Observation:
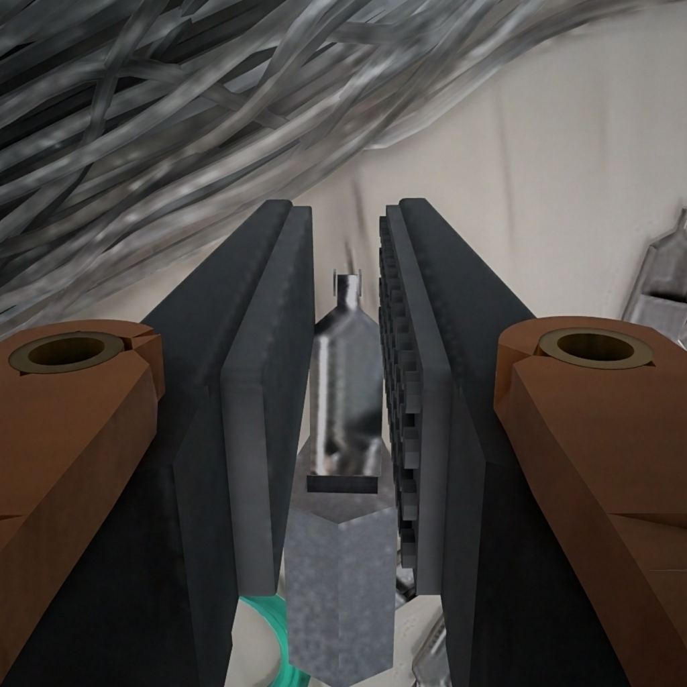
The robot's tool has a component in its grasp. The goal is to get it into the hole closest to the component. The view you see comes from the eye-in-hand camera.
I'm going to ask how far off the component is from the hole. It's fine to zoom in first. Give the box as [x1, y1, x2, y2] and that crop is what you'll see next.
[170, 220, 550, 600]
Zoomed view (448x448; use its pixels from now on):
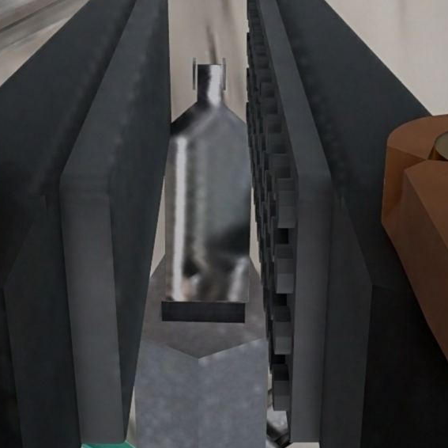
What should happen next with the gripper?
Tilt the component's back end 4° toward the camera, pivoting on its leading end. Turn it 3° clockwise, as seen from its back end. Shift the component 0.7 mm left. Then slide it straight in.
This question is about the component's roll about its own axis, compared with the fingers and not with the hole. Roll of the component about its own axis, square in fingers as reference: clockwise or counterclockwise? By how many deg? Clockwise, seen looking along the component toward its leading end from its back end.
Counterclockwise, 1°
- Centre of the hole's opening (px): (202, 311)
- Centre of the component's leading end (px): (207, 294)
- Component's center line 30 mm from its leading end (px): (208, 97)
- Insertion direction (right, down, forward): [0.00, 0.92, 0.38]
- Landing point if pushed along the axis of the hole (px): (207, 310)
